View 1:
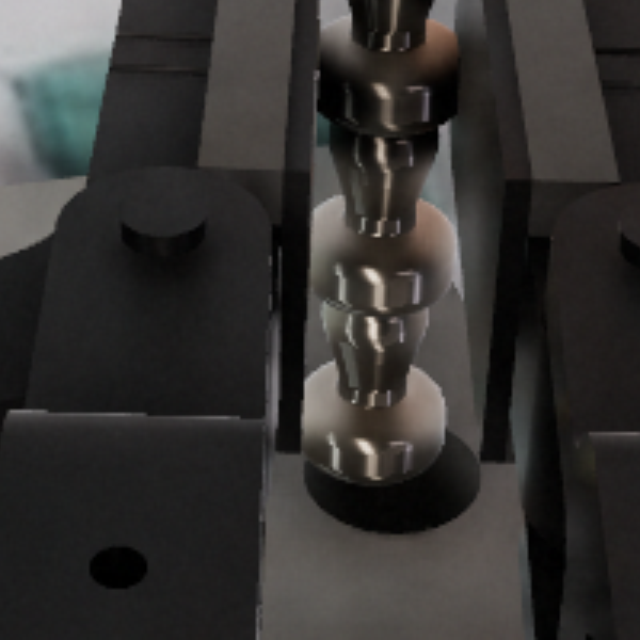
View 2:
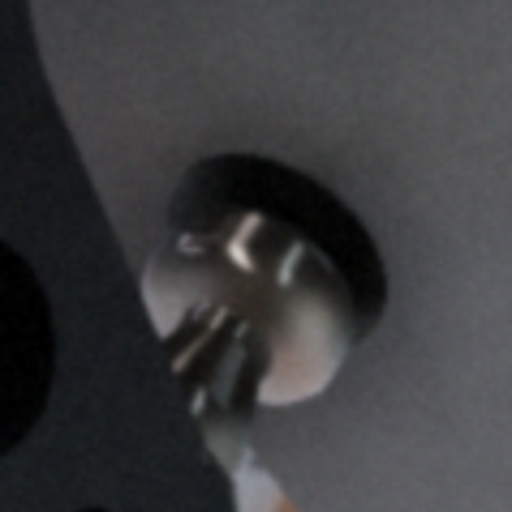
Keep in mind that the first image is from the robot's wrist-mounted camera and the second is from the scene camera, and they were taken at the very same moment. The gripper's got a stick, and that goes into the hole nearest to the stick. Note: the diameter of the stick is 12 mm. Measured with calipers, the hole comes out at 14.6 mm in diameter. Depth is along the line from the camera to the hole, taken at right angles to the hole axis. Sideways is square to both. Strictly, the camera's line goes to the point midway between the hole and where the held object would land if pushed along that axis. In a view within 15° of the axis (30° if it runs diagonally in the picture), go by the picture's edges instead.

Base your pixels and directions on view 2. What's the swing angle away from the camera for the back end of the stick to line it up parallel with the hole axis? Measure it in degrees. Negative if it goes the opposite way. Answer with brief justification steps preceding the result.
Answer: If it were straight, the stick would be seen about 47° from end-on
It's seen about 50° from end-on
Its back end leans 50 - 47 = 3° farther from the camera, so its leading end points closer to the camera
=> -3
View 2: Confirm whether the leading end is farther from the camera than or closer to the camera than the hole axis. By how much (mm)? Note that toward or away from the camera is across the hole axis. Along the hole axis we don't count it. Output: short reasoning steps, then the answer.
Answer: View 2: leading end at (270, 276), hole at (277, 258)
View 1: leading end at (369, 448), hole at (392, 472)
Let g be the gap along the axis, d the offset away from view 2's camera, and s the offset to the right in view 2
s ≈ 0.3 mm
In view 2 it looks 1.1 mm out along the axis: 0.72 g + 0.69 d = 1.1
In view 1 it looks -1.9 mm across the axis (right is positive): 0.7 d - 0.72 s = -1.9
Solving: g = 3.8 mm, d = -2.4 mm
=> Closer, 2.4 mm
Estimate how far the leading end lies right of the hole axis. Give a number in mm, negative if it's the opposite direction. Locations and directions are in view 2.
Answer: 0.3
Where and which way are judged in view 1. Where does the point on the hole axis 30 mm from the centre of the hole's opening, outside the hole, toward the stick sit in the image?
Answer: (398, 166)
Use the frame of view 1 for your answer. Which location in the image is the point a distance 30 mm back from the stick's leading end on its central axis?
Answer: (384, 122)
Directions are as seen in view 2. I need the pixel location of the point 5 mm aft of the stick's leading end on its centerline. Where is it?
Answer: (234, 332)
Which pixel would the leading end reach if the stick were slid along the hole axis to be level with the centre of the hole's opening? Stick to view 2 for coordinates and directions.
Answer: (296, 238)
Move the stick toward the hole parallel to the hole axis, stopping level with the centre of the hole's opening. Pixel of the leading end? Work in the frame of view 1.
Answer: (368, 485)
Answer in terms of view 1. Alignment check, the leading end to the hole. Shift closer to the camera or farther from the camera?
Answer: Farther
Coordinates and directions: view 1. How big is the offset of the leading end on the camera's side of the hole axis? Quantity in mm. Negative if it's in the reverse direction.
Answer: 1.6
